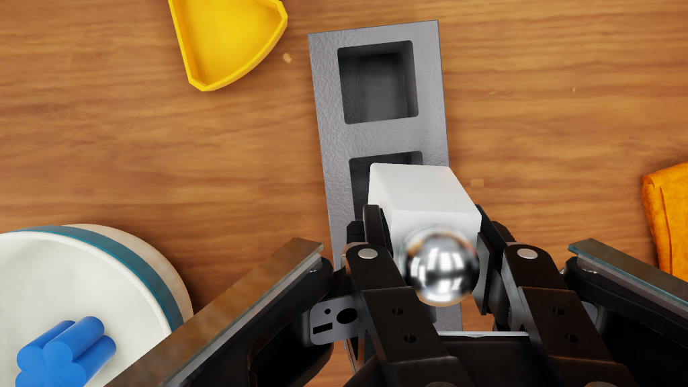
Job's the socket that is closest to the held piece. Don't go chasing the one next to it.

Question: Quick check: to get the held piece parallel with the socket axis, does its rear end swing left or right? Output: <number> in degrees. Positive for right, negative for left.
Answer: +1
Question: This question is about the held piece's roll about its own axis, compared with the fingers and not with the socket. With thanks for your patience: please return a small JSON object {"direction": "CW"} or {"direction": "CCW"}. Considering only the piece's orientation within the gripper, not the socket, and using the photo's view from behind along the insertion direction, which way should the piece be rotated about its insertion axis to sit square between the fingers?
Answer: {"direction": "CCW"}
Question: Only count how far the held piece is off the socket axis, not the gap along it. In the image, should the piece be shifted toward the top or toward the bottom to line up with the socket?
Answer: Toward the top
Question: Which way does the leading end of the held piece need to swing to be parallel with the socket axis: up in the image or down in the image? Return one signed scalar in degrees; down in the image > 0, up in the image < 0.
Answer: +7
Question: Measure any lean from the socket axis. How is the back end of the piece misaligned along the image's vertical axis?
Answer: Tilted down
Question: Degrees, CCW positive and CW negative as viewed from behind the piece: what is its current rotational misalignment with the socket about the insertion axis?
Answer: -9°
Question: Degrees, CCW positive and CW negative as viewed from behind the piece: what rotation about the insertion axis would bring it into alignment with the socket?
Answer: 9°
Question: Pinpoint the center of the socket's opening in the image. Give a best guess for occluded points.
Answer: (388, 190)
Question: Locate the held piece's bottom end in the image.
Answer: (407, 202)
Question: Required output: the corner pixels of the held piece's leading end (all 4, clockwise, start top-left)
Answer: (370, 162), (450, 166), (442, 241), (365, 237)
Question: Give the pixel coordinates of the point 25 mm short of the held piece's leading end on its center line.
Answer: (415, 219)
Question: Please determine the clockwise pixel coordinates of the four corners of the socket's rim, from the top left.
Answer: (348, 158), (421, 150), (428, 222), (356, 230)
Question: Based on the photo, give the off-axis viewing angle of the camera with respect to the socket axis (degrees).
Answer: 10
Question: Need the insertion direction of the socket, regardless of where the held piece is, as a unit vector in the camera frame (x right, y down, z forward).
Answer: [-0.02, -0.13, 0.99]
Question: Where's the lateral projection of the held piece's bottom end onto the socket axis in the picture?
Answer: (394, 196)
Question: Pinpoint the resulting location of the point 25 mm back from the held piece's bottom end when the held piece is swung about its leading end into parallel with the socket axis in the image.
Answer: (416, 211)
